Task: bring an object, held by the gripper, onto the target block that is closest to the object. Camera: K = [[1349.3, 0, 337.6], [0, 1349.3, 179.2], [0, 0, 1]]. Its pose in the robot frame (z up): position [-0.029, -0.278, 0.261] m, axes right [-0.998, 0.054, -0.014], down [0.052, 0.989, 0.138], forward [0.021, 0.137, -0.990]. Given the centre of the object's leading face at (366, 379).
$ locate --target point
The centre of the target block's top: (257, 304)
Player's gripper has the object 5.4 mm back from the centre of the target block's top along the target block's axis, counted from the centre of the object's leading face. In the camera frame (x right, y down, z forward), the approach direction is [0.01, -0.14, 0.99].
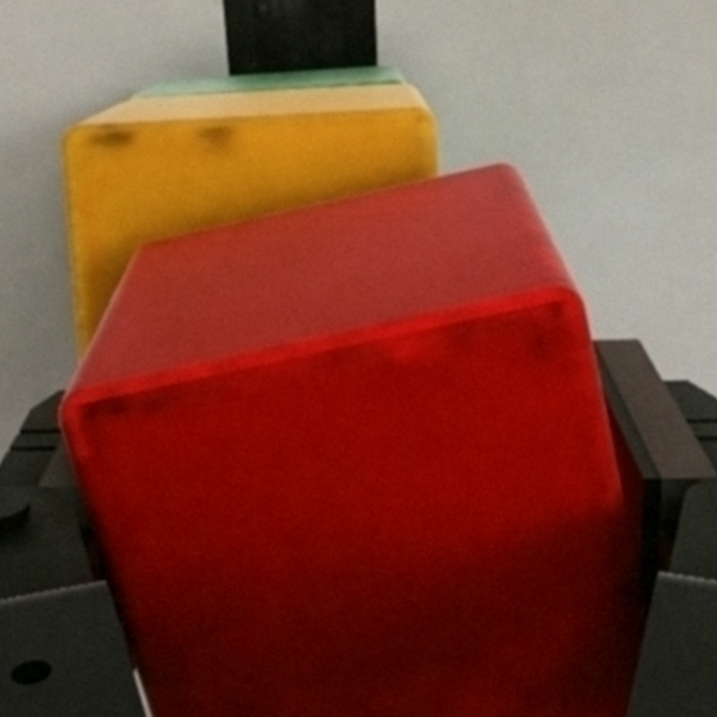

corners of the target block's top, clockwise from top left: (58, 129), (433, 110), (450, 473), (88, 490)
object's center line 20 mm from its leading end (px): (369, 453)
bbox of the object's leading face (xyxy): [133, 156, 588, 584]
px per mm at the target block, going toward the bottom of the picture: 7.8
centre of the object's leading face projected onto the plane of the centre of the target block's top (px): (366, 367)
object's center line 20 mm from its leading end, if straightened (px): (368, 432)
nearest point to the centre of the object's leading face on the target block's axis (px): (254, 314)
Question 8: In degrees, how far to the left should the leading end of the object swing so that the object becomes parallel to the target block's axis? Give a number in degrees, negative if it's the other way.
0
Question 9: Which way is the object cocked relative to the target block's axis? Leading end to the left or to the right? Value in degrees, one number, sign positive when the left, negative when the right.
0
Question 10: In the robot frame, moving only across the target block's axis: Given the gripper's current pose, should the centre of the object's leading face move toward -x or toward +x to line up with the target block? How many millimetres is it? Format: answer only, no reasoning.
13.3 mm +x
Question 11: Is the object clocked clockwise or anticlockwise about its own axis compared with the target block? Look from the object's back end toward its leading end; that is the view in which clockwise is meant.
anticlockwise
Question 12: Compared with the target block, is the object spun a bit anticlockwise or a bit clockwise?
anticlockwise
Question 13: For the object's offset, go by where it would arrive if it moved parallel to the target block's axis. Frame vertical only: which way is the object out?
Toward the bottom
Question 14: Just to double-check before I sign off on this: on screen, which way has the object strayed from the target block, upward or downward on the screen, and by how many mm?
Downward, 8.1 mm
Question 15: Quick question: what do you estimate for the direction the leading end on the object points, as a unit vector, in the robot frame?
[0.00, -0.12, -0.99]
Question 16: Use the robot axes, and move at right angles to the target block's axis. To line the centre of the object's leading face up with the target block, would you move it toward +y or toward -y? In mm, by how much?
8.9 mm -y
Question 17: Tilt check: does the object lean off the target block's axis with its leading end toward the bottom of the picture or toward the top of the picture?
up
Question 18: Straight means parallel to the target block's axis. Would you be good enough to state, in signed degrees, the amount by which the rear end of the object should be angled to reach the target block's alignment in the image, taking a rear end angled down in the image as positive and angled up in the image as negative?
-7°
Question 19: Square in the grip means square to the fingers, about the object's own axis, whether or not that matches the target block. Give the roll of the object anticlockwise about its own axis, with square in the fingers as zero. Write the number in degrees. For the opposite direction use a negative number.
+12
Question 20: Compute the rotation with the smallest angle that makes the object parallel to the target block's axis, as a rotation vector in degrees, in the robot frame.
[7, 0, 0]
